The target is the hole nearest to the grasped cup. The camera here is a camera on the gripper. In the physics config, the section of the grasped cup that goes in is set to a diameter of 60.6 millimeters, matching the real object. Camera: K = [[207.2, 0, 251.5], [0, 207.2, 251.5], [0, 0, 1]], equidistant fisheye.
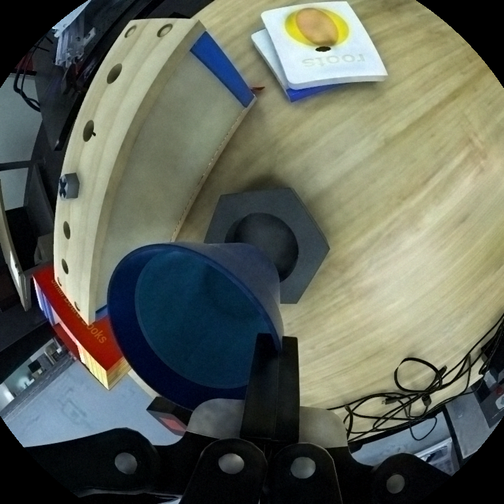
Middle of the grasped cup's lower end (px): (240, 281)
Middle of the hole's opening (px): (259, 251)
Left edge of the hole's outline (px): (223, 248)
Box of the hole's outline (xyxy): [224, 212, 298, 286]
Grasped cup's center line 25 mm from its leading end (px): (228, 294)
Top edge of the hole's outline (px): (260, 212)
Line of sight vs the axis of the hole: 21.2°
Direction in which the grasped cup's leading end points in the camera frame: [0.23, -0.17, 0.96]
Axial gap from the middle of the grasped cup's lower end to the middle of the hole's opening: 31.3 mm
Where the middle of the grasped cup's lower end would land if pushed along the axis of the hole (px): (252, 266)
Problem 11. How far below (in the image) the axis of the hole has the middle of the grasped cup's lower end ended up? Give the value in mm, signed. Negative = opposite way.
13.7
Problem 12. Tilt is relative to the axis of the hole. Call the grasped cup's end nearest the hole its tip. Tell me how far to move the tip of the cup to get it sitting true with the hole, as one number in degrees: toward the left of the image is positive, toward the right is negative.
-1.8°
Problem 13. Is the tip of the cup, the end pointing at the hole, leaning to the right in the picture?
No
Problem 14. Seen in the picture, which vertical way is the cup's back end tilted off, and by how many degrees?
Up, 6.9°
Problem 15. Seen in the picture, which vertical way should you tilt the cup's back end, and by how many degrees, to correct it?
Down, 6.9°
